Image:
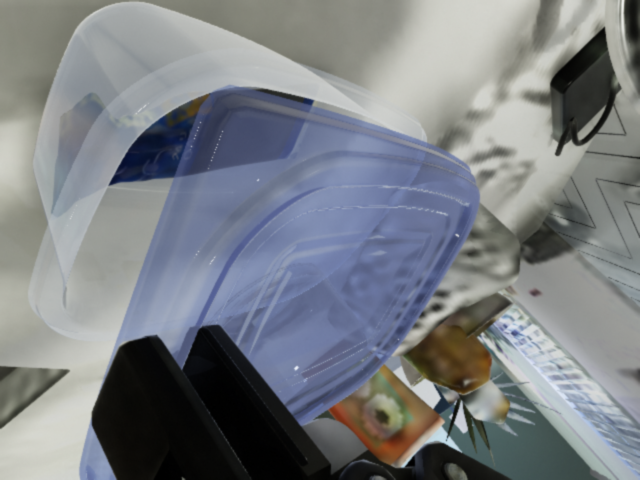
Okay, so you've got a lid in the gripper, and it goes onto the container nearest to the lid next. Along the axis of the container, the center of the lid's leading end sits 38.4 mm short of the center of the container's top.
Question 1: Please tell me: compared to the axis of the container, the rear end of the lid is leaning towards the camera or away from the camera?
Towards
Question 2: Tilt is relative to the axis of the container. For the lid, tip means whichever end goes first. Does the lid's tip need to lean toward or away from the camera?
It needs to lean toward the camera.
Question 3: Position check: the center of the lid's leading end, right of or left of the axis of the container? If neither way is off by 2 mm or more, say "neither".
neither
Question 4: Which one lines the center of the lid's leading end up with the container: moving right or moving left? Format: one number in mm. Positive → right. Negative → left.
0.6
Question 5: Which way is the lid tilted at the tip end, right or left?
Left
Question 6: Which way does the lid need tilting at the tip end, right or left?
Right
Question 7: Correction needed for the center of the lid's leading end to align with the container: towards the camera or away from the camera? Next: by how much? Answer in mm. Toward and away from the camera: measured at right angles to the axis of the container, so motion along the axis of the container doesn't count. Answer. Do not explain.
1.0 mm away
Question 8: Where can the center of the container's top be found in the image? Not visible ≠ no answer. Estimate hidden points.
(278, 228)
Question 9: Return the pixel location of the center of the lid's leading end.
(336, 305)
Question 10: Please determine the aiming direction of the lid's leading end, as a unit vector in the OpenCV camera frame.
[-0.70, -0.53, 0.48]
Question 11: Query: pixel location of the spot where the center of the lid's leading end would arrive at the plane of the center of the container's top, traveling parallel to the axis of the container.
(276, 228)
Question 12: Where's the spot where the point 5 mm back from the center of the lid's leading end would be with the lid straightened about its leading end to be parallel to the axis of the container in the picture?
(344, 317)
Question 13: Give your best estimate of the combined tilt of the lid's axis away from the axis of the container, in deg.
13
